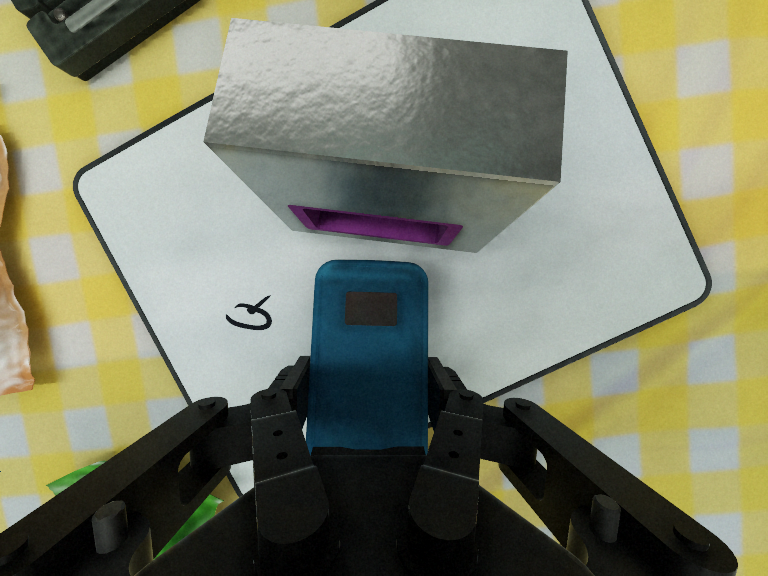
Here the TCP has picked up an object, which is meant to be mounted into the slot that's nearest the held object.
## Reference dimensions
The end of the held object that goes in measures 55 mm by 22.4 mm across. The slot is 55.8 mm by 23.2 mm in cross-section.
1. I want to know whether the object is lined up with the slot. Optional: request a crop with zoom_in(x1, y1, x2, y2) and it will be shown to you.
zoom_in(190, 176, 590, 576)
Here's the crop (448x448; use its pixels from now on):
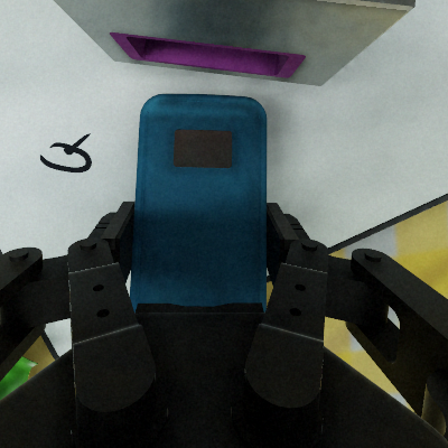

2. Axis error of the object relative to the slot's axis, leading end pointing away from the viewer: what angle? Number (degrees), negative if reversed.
+1

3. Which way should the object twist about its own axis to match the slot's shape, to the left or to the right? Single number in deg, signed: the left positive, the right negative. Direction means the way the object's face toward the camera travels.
+4

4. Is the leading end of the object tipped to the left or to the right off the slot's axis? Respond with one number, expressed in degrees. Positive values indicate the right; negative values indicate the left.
-6

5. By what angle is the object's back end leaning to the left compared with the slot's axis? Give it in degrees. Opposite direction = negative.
-6

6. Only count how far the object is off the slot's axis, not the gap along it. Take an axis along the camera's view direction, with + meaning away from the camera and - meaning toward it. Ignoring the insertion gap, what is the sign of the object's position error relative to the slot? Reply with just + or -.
+
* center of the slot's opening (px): (208, 57)
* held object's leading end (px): (204, 98)
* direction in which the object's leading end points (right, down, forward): [0.02, -0.99, 0.14]
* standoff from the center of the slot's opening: 8.8 mm
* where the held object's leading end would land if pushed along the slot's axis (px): (206, 80)
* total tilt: 6°
